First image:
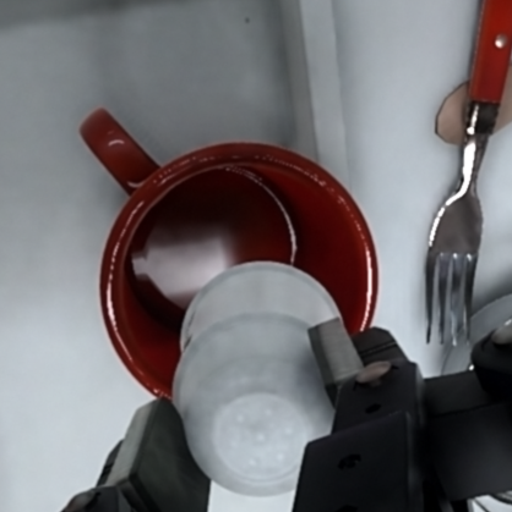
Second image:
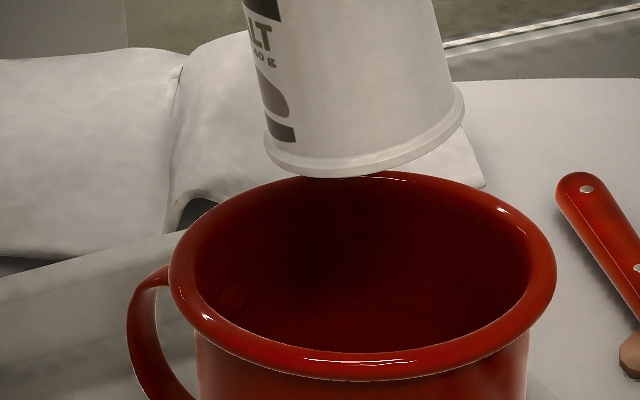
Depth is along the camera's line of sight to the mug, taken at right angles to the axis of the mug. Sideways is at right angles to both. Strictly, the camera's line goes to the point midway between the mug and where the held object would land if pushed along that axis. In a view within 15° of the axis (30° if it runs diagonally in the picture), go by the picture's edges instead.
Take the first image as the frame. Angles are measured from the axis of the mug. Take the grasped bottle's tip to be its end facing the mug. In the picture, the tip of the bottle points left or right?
right

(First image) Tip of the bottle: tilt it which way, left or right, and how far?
7° to the left

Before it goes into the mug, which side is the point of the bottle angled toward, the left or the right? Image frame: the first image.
It's angled toward the right.

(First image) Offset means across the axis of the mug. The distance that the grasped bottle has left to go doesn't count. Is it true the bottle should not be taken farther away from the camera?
Yes

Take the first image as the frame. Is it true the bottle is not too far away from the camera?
No

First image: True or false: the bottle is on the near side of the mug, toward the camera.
False

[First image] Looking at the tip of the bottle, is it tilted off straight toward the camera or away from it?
Away

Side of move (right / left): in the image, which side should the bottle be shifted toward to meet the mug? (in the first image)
Right

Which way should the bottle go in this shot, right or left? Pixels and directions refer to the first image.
It should go right.
